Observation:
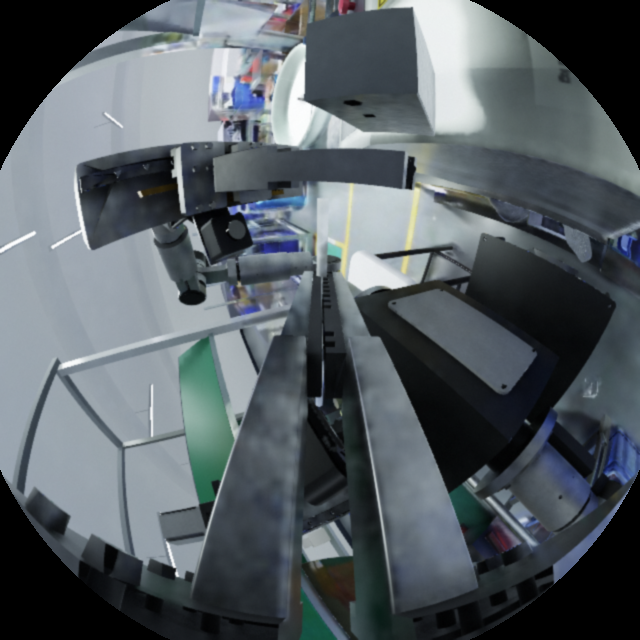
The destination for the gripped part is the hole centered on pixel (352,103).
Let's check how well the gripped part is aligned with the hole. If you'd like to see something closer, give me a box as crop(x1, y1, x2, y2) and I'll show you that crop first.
crop(200, 80, 450, 330)
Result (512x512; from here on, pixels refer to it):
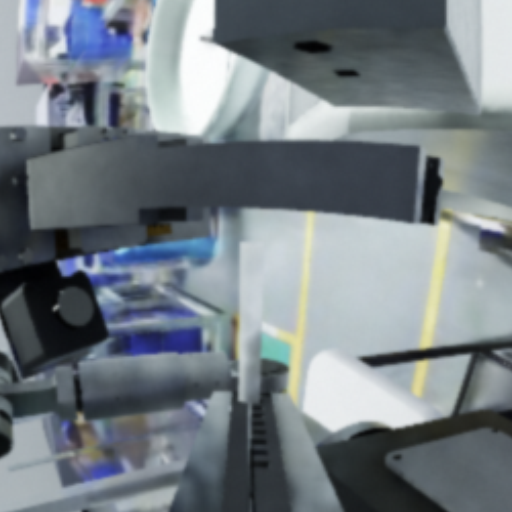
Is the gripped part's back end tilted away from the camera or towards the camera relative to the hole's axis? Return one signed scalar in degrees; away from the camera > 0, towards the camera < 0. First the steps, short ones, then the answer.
Leading end at [252, 242]
30 mm back along its center line: [249, 406]
If it were straight, that would be at [248, 409]
The difference has a component of 2.6 px away from the camera
At about 2.08 px/mm, that's 2.6 / 2.08 = 1.2 mm
Its back end leans asin(1.2 / 30) = 2° that way, so its leading end points towards the camera
=> +2
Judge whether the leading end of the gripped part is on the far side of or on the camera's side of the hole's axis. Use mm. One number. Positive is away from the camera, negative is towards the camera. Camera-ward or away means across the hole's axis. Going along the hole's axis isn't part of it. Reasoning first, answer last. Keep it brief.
Leading end at [252, 242], hole at [313, 47]
Gap along the axis ≈ 34.8 mm
Pushed straight in, it lands at [256, 43]
Its miss has a component of 1.6 px towards the camera
Scale that way ≈ 1.86 px/mm
Offset = 1.6 / 1.86 = 0.9 mm
=> -0.9
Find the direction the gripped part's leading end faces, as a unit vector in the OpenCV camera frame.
[0.01, -0.83, -0.56]
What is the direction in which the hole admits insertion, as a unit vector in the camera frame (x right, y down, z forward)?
[0.02, -0.85, -0.53]
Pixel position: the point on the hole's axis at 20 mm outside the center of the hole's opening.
[310, 158]
